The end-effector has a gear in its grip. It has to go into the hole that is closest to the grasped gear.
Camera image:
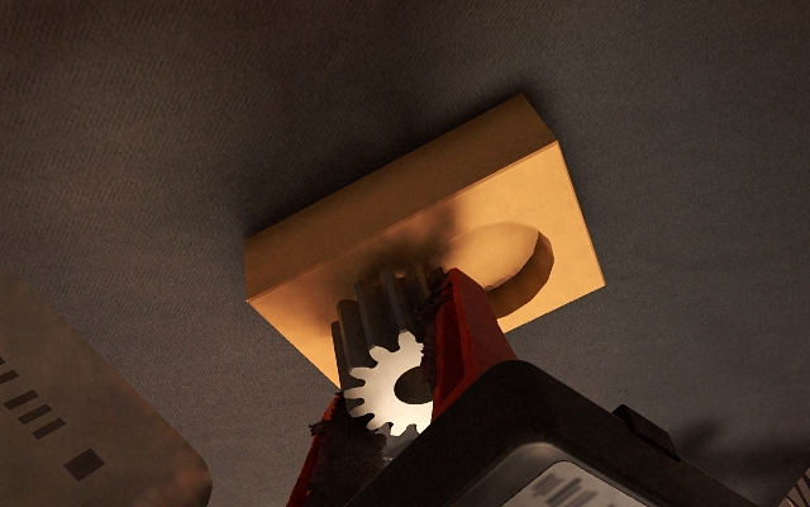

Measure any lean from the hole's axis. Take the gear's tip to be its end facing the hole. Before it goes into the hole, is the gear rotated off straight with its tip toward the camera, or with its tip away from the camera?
It's rotated with its tip away from the camera.
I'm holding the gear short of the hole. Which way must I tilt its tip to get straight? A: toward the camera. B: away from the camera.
A
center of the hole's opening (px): [487, 277]
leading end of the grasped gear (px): [402, 318]
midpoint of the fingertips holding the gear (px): [403, 335]
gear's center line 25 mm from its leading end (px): [422, 383]
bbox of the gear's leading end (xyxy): [330, 262, 471, 368]
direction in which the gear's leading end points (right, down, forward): [-0.21, -0.59, 0.78]
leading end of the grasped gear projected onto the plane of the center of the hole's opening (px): [396, 296]
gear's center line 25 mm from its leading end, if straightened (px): [423, 388]
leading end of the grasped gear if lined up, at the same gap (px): [496, 297]
